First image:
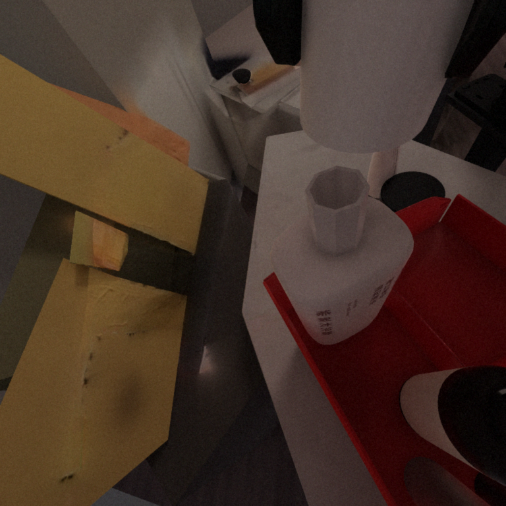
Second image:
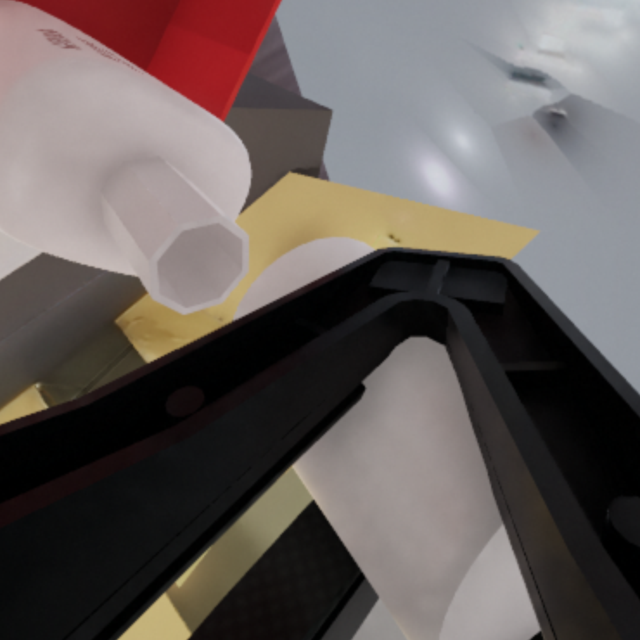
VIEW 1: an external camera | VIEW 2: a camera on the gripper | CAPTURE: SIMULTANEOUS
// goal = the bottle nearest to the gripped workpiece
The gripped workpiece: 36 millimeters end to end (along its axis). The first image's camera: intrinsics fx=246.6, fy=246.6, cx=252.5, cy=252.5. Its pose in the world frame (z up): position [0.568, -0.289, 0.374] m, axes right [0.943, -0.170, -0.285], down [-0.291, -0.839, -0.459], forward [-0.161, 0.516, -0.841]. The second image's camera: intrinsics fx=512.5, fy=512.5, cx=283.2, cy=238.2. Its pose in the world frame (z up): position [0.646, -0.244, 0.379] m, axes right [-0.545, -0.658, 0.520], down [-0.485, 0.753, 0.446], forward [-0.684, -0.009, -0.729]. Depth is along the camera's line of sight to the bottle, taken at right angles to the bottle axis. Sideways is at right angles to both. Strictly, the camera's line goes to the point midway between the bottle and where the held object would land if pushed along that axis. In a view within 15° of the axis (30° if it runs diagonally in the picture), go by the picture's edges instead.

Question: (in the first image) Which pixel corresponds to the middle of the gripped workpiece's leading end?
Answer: [360, 112]

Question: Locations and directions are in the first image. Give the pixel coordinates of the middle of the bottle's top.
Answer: [335, 188]

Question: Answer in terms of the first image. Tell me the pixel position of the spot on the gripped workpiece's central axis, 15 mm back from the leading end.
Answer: [379, 24]

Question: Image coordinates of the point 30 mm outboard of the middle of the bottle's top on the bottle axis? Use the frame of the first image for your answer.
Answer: [335, 103]

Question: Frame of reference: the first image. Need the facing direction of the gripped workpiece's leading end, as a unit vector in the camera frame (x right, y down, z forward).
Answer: [0.16, 0.48, 0.86]

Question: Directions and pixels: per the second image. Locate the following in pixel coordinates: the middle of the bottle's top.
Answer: [202, 266]

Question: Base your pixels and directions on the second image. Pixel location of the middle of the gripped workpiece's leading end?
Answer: [317, 326]

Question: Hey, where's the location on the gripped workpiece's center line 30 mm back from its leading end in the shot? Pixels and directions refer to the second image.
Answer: [490, 498]

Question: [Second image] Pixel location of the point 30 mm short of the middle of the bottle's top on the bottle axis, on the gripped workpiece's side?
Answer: [289, 370]

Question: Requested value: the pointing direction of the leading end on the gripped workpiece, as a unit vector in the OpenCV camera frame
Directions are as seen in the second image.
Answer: [-0.46, -0.37, 0.81]

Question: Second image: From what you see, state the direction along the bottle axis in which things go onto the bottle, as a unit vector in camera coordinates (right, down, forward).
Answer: [-0.52, -0.45, 0.73]

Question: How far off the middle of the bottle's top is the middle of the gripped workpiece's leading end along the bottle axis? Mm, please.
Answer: 30.8 mm

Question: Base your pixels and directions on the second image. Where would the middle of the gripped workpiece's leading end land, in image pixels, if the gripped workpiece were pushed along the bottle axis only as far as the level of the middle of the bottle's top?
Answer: [219, 228]

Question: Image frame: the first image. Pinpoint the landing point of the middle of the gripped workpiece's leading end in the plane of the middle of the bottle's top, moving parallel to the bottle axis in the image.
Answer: [352, 201]

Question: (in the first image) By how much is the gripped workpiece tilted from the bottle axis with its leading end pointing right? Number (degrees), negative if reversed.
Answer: -7

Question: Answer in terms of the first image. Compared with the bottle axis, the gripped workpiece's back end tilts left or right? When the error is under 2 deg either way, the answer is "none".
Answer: right

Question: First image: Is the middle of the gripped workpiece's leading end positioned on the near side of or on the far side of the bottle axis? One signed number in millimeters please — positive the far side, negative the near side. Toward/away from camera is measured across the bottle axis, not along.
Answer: -5.9

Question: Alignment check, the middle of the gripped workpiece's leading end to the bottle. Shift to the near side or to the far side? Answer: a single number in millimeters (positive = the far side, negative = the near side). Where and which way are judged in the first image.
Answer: +5.9

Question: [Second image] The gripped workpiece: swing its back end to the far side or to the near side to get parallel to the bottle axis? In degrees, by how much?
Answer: far side, 7 deg

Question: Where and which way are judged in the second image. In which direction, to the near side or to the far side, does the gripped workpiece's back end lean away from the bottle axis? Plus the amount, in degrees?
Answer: near side, 7 deg
